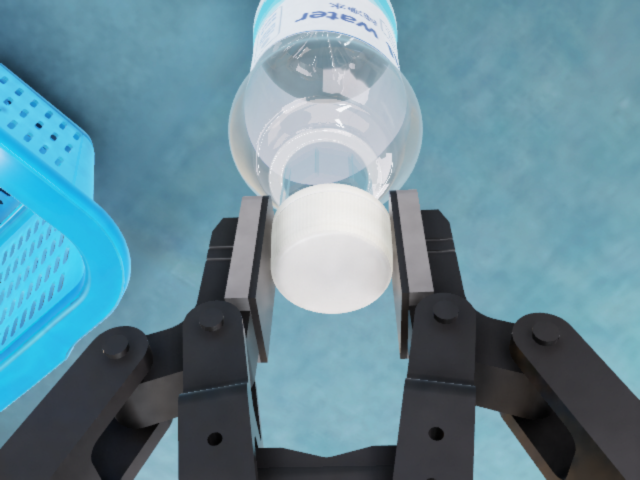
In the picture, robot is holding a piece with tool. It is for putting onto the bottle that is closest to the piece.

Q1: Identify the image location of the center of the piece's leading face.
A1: (331, 229)

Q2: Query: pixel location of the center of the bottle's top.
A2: (325, 214)

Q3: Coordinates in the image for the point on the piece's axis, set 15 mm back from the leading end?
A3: (331, 270)

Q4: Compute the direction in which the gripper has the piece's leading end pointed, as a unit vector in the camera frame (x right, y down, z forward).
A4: [0.02, -0.68, 0.74]

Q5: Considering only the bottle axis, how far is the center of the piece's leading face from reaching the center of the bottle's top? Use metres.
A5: 0.003 m

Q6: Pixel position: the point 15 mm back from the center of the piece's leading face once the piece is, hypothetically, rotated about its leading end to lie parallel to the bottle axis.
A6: (332, 264)

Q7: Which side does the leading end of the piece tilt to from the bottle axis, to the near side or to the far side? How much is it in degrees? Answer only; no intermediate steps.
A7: near side, 7.4°

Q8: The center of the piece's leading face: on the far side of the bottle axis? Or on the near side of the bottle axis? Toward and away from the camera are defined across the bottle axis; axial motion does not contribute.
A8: far side

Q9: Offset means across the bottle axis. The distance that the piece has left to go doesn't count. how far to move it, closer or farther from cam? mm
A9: closer, 3 mm

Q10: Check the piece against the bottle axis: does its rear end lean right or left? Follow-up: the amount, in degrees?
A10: left, 0.9°
